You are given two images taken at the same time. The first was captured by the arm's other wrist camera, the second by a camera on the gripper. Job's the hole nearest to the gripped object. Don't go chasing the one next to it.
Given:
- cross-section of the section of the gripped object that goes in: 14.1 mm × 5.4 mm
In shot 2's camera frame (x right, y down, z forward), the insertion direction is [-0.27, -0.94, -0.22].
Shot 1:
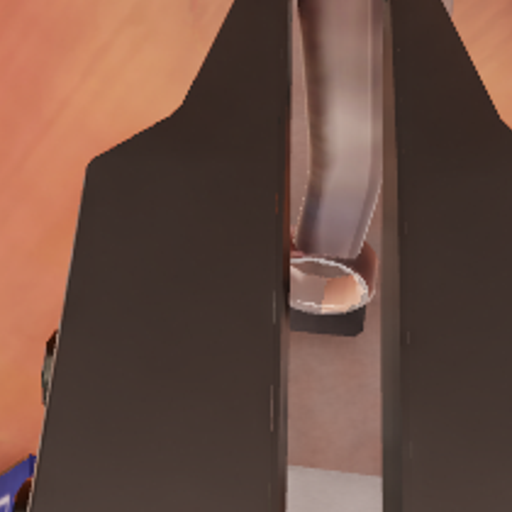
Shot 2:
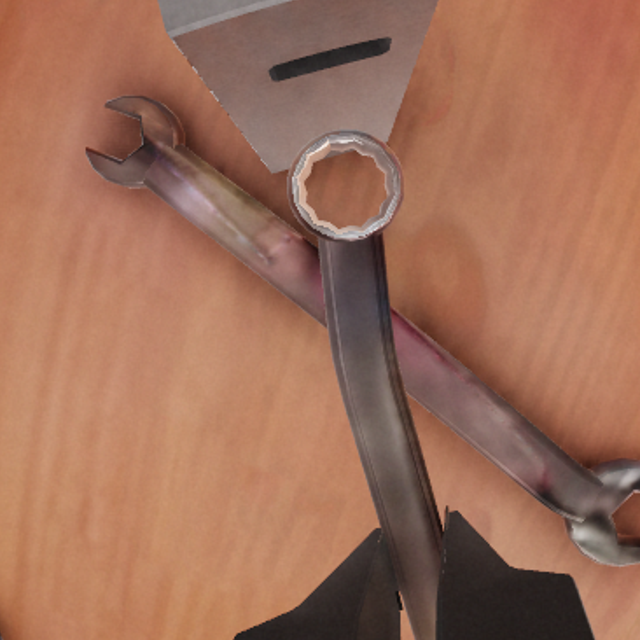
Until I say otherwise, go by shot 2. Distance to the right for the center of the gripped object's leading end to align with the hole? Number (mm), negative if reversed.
2.7
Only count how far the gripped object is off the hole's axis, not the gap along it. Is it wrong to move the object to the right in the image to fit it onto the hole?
No
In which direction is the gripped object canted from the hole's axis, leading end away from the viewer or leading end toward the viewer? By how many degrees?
0 degrees
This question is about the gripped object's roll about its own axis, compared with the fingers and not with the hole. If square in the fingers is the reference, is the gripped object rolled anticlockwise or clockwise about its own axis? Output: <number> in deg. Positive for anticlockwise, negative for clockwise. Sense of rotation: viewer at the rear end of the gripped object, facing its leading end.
-7
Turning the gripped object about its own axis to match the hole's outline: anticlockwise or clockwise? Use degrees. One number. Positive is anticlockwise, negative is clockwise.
0
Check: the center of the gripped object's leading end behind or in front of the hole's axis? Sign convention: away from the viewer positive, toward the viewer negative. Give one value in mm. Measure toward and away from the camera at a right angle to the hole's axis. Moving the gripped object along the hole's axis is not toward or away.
-4.5
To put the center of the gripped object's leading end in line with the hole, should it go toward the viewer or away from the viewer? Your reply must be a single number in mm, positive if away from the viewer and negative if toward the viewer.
4.5
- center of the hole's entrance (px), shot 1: (307, 307)
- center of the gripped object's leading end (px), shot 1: (320, 299)
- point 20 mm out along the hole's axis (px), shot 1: (300, 230)
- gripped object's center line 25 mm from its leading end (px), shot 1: (314, 187)
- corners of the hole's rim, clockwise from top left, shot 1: (254, 277), (368, 290), (362, 339), (244, 325)
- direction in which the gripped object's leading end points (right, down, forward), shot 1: [0.03, 0.62, 0.78]
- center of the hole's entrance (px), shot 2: (330, 59)
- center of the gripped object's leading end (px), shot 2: (330, 133)
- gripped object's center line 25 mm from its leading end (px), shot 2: (384, 326)
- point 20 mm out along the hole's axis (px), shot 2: (371, 200)
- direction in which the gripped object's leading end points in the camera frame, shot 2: [-0.27, -0.94, -0.23]
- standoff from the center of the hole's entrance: 10.9 mm
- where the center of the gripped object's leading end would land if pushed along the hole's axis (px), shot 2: (307, 54)
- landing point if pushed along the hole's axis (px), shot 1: (323, 338)
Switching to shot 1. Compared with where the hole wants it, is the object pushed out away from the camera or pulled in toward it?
Pulled in
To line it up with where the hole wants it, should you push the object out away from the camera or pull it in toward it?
Push out
